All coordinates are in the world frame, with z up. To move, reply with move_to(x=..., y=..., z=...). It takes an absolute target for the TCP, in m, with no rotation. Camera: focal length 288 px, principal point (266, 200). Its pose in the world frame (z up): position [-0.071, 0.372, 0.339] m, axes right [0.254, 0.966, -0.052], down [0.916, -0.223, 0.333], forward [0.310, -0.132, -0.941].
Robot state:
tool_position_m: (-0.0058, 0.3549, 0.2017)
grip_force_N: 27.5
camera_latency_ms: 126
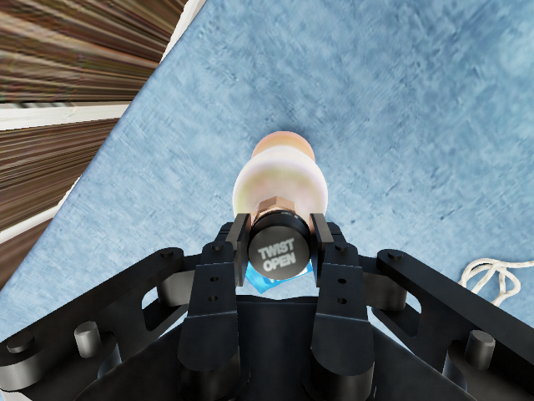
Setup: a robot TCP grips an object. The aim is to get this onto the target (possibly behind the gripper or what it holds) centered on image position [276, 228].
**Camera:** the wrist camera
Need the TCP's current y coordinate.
0.3549 m
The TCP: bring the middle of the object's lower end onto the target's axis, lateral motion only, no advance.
move_to(x=-0.0111, y=0.3543, z=0.2017)
